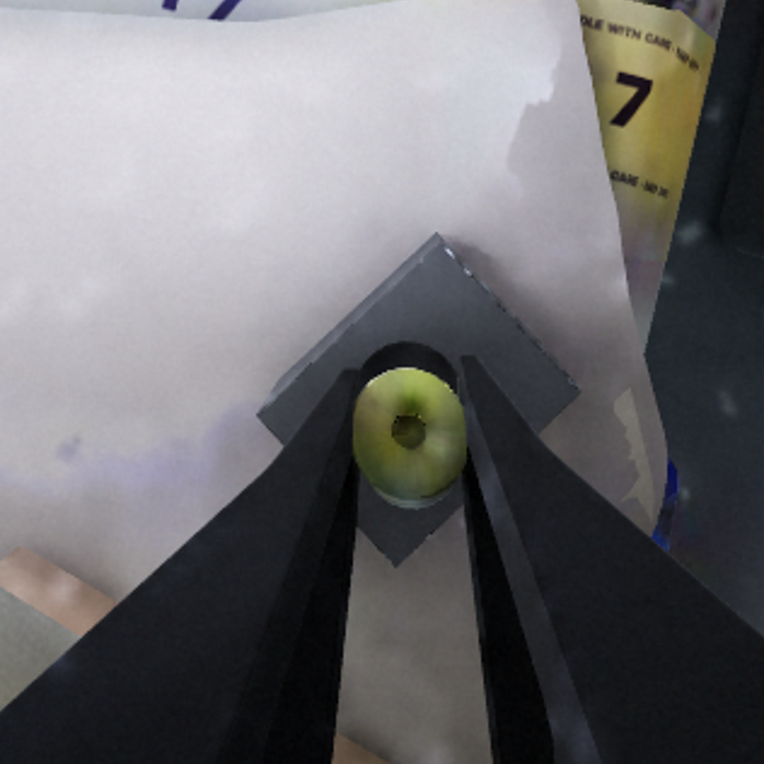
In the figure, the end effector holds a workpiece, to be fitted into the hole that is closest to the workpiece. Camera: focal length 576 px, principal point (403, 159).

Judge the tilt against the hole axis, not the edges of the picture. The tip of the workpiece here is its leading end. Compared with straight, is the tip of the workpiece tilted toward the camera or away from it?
The tip is tilted 34° away from the camera.
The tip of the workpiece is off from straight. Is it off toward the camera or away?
away
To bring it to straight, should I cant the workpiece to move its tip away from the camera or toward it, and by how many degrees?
Tip toward the camera, 34°
